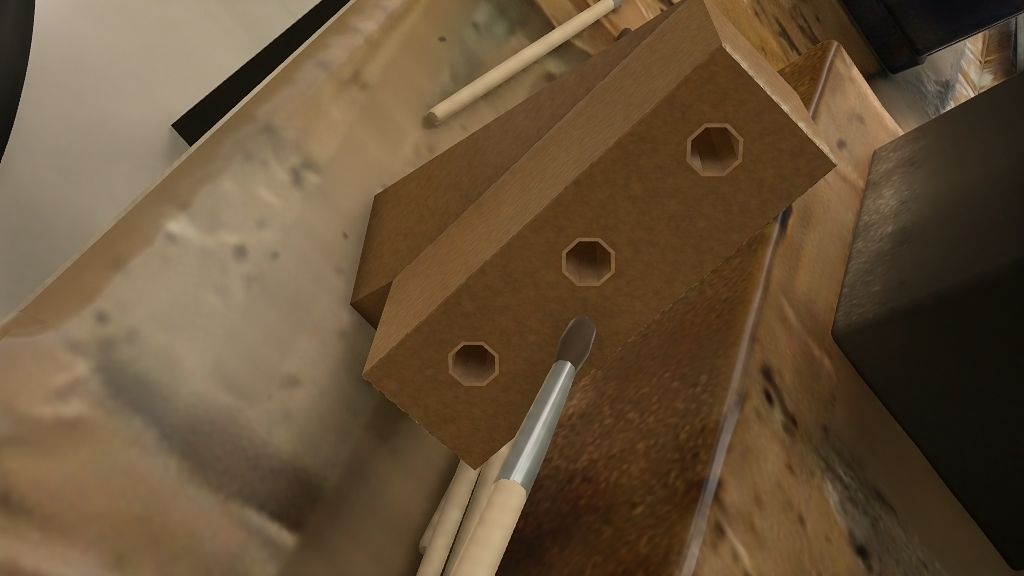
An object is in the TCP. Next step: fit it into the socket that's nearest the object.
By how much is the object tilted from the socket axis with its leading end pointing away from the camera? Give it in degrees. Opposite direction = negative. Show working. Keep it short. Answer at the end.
Leading end at x=587, y=316
50 mm back along its center line: x=515, y=480
If it were straight, that would be at x=589, y=455
The difference has a component of 32.3 px further from the camera
At about 5.05 px/mm, that's 32.3 / 5.05 = 6.4 mm
Its rear end leans asin(6.4 / 50) = 7° that way, so its leading end points nearer to the camera
So: -7
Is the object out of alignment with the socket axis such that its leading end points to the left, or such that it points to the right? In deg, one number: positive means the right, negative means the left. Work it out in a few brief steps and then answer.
Leading end at x=587, y=316
50 mm back along its center line: x=515, y=480
If it were straight, that would be at x=589, y=455
The difference has a component of 75.6 px to the left
At about 6.03 px/mm, that's 75.6 / 6.03 = 12.5 mm
Its rear end leans asin(12.5 / 50) = 14° that way, so its leading end points to the right
So: 14
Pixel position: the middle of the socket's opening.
x=588, y=262
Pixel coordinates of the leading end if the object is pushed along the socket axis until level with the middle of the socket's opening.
x=587, y=262
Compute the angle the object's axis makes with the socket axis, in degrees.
16°
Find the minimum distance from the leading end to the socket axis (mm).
0.3 mm
